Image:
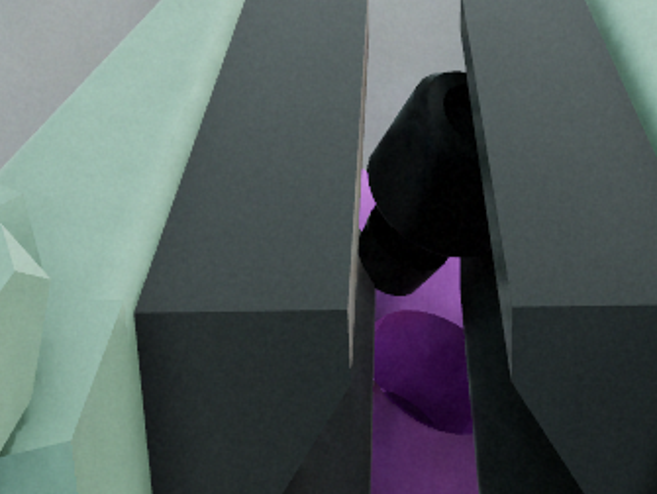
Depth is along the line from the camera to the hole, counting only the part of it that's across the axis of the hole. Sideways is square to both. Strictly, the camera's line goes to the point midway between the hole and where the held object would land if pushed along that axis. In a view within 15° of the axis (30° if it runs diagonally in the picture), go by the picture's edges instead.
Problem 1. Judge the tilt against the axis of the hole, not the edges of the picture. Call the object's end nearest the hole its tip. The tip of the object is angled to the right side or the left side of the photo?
It is angled to the left side.
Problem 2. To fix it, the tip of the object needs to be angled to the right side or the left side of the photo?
It needs to be angled to the right side.
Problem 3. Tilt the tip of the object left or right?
Right
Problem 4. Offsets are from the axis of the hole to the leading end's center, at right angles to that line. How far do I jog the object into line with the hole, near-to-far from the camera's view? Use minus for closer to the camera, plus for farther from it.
-1.5 mm
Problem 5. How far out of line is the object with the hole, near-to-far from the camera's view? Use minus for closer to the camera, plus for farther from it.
+1.5 mm
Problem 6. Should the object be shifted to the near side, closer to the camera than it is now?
Yes
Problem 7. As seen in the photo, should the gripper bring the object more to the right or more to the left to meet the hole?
It should bring it more to the right.
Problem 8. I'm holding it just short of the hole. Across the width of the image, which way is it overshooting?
To the left.
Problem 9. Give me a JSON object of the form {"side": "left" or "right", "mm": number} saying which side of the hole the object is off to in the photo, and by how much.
{"side": "left", "mm": 6.8}
